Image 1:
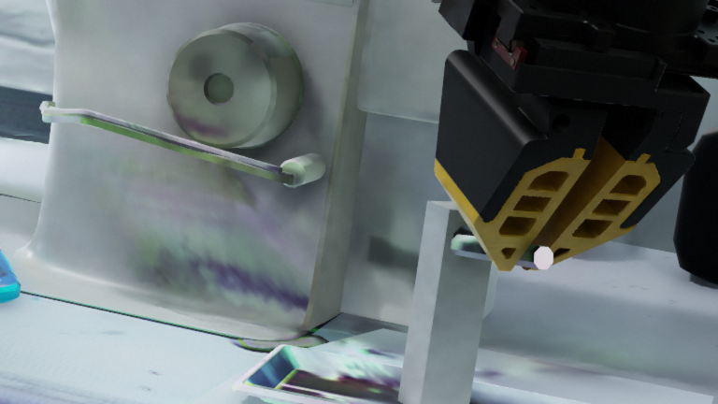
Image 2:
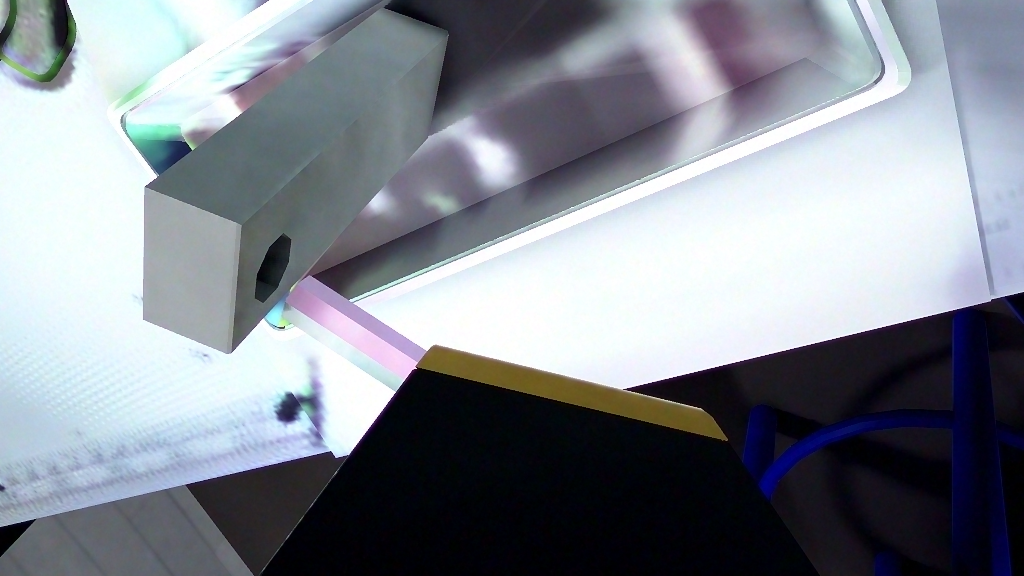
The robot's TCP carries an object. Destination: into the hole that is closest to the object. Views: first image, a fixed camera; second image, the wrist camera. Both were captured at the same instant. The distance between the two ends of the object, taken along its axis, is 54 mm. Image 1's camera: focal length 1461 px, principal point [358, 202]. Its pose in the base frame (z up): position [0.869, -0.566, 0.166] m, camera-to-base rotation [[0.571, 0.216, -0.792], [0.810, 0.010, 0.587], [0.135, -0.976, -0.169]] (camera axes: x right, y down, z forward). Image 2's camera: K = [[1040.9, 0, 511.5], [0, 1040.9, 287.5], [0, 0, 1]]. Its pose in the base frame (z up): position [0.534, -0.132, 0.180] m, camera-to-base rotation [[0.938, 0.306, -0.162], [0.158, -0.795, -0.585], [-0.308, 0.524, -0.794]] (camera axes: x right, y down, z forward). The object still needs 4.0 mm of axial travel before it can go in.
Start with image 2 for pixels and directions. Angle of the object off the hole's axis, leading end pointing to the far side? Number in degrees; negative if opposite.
3

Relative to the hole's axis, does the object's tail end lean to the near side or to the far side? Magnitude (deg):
3° to the near side

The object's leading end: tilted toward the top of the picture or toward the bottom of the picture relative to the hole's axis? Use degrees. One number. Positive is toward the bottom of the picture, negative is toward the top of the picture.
-11

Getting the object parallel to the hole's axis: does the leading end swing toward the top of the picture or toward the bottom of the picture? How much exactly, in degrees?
11° down

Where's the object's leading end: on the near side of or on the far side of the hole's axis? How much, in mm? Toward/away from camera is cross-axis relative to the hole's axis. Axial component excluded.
3.8 mm to the far side

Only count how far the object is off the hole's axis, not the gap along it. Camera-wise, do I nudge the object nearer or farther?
nearer
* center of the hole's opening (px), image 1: [464, 239]
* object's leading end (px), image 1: [460, 244]
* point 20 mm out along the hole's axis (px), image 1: [497, 252]
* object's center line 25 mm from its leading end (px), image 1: [496, 250]
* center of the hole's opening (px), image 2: [273, 268]
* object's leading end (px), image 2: [298, 297]
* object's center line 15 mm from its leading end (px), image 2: [380, 351]
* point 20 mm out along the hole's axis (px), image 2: [398, 317]
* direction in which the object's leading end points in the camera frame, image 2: [-0.84, -0.52, 0.18]
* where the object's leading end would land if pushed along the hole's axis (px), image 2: [274, 288]
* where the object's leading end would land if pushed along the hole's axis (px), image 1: [453, 242]

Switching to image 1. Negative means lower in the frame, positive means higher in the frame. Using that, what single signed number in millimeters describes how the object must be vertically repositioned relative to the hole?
+2.4 mm

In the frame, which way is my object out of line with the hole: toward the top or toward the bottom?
bottom

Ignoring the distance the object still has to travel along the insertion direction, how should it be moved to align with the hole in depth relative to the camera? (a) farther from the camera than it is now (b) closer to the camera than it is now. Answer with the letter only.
a

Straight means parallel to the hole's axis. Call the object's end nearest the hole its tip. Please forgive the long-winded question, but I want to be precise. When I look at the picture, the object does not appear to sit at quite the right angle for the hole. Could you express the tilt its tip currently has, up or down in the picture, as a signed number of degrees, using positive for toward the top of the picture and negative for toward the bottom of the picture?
-7°

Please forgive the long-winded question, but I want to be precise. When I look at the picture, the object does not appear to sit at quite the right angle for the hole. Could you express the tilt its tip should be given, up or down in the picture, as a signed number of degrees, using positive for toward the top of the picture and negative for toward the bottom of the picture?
+7°
